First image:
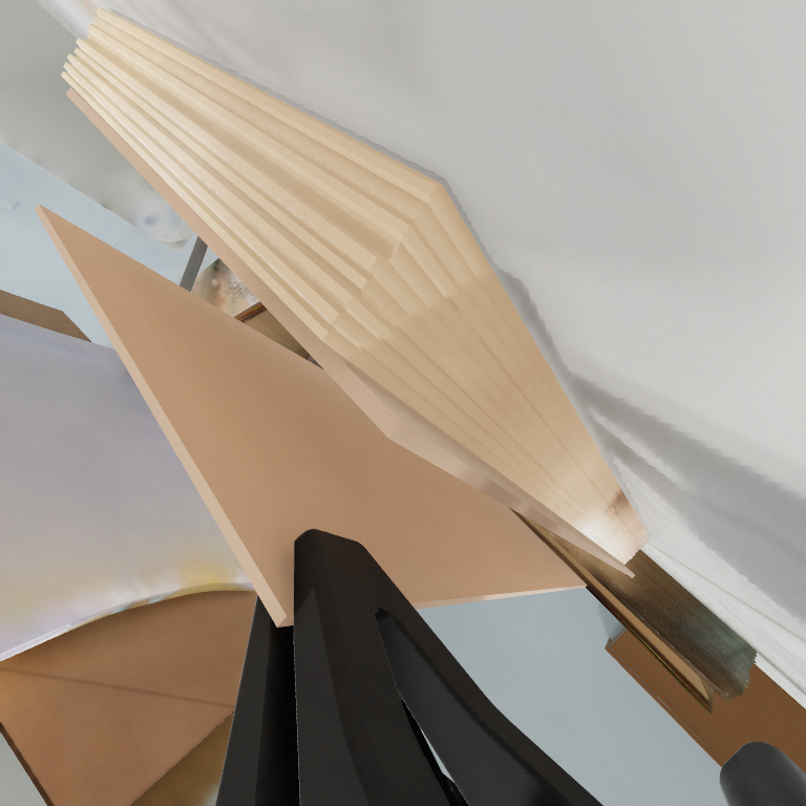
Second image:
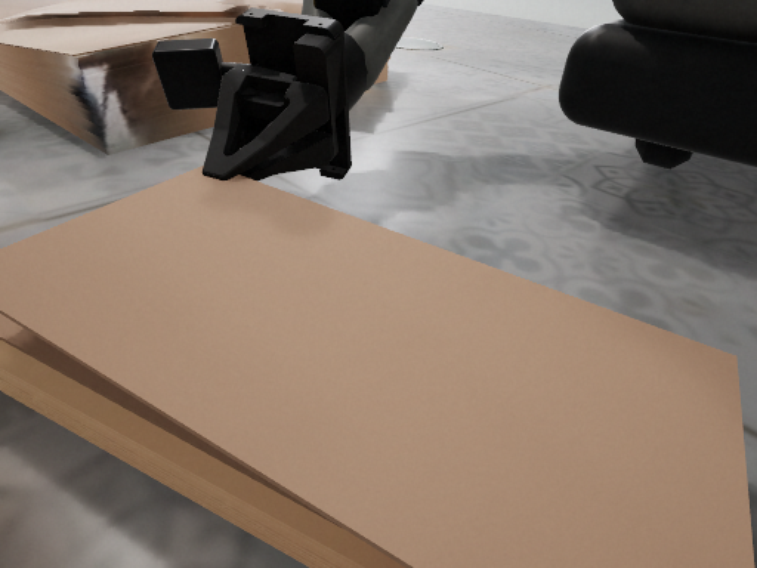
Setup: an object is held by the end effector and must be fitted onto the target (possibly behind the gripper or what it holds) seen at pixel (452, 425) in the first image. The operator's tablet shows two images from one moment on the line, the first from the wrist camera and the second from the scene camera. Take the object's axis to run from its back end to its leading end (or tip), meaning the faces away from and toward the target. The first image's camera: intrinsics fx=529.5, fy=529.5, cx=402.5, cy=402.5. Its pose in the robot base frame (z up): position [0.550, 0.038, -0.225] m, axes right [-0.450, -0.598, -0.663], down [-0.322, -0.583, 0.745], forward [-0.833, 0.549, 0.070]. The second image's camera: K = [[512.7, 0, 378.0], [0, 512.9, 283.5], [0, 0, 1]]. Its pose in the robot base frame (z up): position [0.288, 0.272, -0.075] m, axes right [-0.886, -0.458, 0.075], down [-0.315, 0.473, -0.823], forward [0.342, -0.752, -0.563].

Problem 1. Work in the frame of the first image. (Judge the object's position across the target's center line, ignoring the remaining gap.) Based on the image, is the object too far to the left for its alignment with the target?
Yes
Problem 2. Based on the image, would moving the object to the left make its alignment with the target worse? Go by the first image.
Yes
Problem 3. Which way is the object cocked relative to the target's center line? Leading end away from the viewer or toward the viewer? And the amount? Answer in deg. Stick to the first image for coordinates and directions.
toward, 1 deg
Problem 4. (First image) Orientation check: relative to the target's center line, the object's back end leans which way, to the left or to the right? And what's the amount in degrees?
0 deg
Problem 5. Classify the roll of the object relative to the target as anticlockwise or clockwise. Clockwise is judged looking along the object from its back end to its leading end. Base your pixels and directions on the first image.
clockwise
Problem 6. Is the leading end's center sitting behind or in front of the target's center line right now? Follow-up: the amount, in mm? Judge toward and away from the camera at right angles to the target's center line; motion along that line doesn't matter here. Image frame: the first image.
behind, 17.4 mm
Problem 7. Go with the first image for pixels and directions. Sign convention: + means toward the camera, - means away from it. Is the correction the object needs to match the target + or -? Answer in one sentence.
The correction is +.
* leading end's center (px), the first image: (411, 462)
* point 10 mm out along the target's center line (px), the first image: (434, 445)
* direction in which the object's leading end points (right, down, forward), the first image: [0.65, -0.75, -0.09]
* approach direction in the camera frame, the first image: [0.66, -0.75, -0.07]
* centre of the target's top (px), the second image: (325, 338)
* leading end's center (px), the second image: (344, 319)
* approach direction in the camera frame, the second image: [-0.08, 0.82, 0.56]
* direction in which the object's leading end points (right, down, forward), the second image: [-0.10, 0.81, 0.58]
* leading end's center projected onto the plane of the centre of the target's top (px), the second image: (342, 365)
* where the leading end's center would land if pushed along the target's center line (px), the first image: (449, 420)
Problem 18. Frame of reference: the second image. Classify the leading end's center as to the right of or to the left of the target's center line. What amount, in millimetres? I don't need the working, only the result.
right, 7.2 mm
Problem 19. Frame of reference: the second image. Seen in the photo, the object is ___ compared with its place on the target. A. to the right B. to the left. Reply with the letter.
A
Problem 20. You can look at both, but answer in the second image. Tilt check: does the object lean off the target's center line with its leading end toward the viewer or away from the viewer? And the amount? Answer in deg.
away, 1 deg
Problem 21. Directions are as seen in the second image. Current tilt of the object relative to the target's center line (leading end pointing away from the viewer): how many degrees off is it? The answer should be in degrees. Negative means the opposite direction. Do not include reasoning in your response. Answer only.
1
